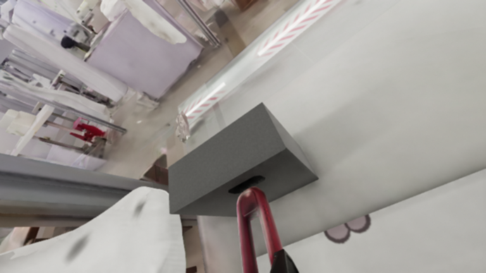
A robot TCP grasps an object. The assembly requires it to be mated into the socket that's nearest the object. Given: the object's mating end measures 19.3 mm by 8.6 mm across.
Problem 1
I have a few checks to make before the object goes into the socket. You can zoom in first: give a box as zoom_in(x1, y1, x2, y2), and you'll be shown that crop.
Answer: zoom_in(170, 113, 330, 273)
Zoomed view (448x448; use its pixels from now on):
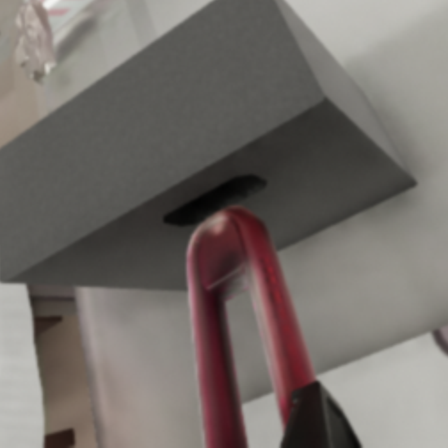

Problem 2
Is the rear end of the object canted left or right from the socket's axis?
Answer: left

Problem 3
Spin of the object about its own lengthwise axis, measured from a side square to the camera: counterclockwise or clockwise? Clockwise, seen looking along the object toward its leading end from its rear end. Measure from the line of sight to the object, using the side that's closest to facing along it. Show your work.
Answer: Across its leading end, its midline runs from x=202, y=229 to x=242, y=204
Square to the camera, that would run from x=196, y=222 to x=247, y=212
So it's rolled about 32° counterclockwise
=> counterclockwise

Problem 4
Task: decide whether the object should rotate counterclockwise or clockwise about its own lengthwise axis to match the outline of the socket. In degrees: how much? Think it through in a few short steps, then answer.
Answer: Across its leading end, its midline runs from x=202, y=229 to x=242, y=204
Matched to the socket, that would run from x=201, y=229 to x=242, y=204
So it's rolled about 2° counterclockwise
=> 2 degrees clockwise

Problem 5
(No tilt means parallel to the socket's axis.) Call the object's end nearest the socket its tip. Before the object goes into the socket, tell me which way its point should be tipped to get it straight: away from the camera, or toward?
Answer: Toward

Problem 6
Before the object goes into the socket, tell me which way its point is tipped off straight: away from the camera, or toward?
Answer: Away
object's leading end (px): x=221, y=217
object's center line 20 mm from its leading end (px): x=238, y=305
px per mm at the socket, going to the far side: 1.6
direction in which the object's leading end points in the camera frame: [-0.13, -0.57, 0.81]
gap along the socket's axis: 3.8 mm
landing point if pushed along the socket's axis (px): x=216, y=201
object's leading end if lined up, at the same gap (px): x=220, y=218
